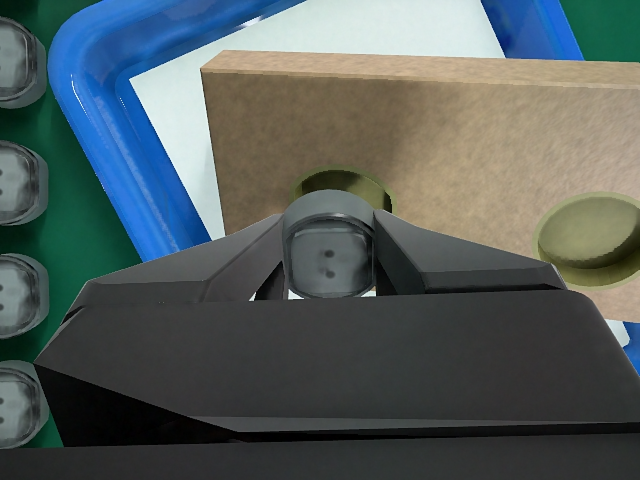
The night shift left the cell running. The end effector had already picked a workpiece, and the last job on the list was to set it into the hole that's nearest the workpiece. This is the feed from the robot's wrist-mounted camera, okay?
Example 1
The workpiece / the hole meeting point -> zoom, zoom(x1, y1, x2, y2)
zoom(190, 80, 430, 320)
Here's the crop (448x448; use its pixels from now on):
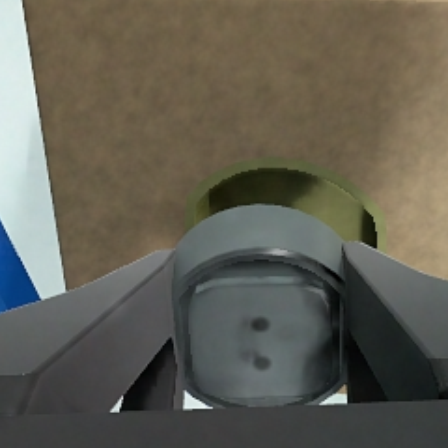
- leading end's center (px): (261, 286)
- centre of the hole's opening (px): (284, 261)
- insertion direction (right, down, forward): [0.24, -0.54, 0.81]
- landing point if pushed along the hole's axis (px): (284, 233)
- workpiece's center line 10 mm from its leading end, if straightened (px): (244, 325)
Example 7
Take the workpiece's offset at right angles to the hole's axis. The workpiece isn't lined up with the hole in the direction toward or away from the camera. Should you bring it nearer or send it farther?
Farther
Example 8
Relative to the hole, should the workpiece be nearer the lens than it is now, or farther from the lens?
Farther
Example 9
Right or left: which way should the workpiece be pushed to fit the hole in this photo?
It should be pushed to the right.
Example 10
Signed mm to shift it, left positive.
-1.7 mm
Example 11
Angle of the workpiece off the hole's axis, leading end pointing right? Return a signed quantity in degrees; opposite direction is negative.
-12
